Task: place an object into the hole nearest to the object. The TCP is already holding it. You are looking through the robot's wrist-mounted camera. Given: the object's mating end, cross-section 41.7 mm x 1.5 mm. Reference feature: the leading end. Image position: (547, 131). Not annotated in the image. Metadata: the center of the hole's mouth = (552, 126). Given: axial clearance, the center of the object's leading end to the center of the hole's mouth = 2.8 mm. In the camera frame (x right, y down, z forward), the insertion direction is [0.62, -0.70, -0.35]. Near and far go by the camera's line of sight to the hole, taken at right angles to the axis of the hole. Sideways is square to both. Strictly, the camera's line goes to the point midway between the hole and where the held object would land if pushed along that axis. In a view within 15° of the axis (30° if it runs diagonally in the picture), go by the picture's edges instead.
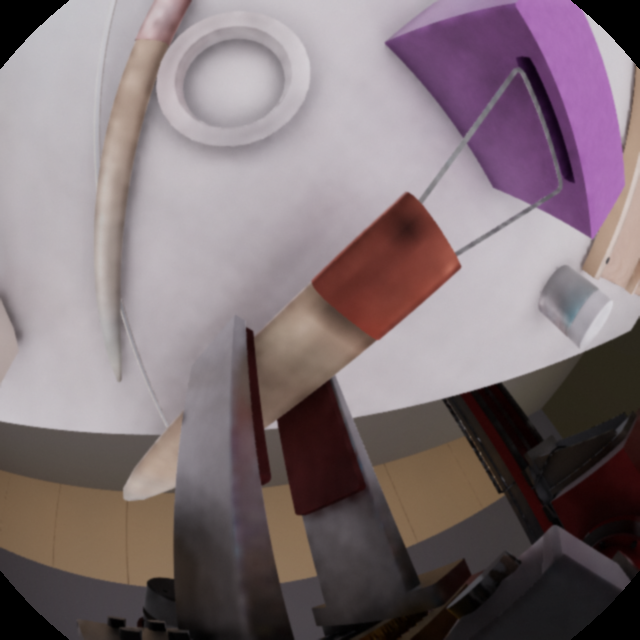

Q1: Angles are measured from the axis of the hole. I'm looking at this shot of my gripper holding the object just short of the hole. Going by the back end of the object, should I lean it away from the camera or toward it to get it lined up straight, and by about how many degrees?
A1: Away from the camera, 3°
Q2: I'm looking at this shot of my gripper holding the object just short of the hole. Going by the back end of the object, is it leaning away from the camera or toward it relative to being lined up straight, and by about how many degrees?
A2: Toward the camera, 3°
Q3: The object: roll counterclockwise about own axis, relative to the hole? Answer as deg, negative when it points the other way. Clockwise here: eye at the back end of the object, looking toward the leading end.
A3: 3
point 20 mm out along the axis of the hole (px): (520, 167)
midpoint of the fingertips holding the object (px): (264, 371)
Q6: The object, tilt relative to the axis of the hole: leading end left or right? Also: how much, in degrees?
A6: 6° right
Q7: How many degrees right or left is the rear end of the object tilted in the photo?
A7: 6° left.
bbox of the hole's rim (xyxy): [512, 56, 575, 184]
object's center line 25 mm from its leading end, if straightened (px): (505, 185)
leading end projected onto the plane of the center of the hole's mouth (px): (551, 126)
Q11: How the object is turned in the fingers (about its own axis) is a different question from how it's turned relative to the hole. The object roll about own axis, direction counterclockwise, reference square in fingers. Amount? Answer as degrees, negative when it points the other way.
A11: 1
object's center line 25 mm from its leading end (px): (499, 177)
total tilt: 7°
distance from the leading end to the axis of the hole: 0.0003 m
